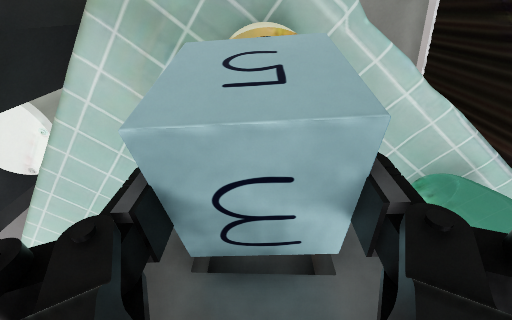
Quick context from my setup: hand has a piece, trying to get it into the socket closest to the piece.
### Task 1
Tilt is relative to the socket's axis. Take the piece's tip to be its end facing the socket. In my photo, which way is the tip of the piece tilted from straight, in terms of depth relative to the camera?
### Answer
Away from the camera

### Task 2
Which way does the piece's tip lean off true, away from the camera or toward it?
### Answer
Away

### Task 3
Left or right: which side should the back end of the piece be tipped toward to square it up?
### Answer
Right

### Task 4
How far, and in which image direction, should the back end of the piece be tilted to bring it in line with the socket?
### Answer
4° to the right

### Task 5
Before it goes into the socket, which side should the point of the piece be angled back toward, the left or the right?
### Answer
It should be angled back toward the left.
